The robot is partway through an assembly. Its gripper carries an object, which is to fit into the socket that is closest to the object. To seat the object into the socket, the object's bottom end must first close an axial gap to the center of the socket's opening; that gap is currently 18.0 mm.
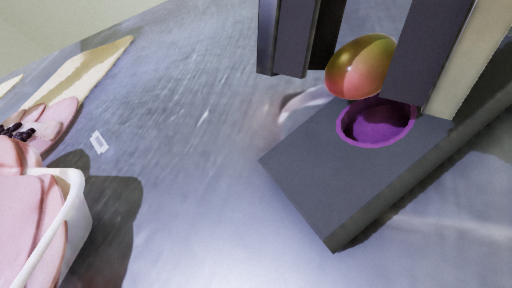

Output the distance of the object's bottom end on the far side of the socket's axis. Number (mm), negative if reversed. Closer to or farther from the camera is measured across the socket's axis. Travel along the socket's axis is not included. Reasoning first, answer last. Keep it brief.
Lower end at (362, 74), socket at (374, 116)
Gap along the axis ≈ 18.0 mm
Pushed straight in, it lands at (367, 116)
Its miss has a component of 1.4 px further from the camera
Scale that way ≈ 2.34 px/mm
Offset = 1.4 / 2.34 = 0.6 mm
So: 0.6
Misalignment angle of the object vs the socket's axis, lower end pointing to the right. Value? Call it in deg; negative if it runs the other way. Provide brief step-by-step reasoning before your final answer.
Lower end at (362, 74)
10 mm back along its center line: (358, 44)
If it were straight, that would be at (358, 42)
The difference has a component of 0.8 px to the left
At about 4.59 px/mm, that's 0.8 / 4.59 = 0.2 mm
Its upper end leans asin(0.2 / 10) = 1° that way, so its lower end points to the right
So: 1
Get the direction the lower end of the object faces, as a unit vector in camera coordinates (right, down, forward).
[0.44, 0.50, 0.74]
